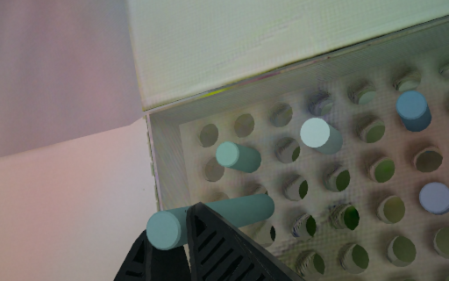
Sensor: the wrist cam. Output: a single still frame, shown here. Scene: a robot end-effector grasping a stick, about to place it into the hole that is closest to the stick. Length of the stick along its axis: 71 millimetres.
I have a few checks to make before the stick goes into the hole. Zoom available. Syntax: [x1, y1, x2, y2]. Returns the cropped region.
[210, 140, 310, 240]
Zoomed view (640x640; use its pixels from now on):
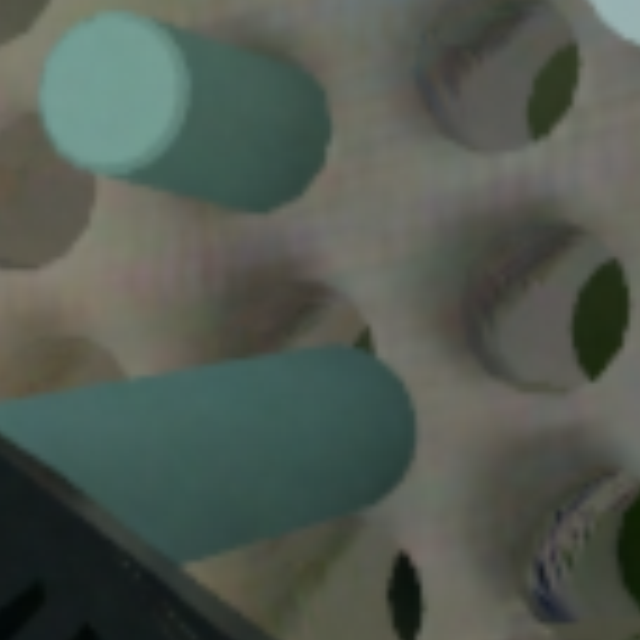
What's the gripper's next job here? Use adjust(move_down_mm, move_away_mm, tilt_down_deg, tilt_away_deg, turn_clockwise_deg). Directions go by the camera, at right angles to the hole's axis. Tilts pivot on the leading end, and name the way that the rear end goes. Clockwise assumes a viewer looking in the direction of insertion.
adjust(-3.1, 2.8, -5, 4, 0)
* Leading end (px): (335, 428)
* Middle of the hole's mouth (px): (295, 363)
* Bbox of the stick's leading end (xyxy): [256, 344, 416, 512]
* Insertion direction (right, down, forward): [0.41, 0.14, 0.90]
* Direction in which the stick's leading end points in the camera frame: [0.35, 0.05, 0.94]
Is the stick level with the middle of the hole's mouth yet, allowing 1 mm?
Yes
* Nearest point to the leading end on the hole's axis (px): (290, 363)
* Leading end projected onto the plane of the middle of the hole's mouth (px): (340, 429)
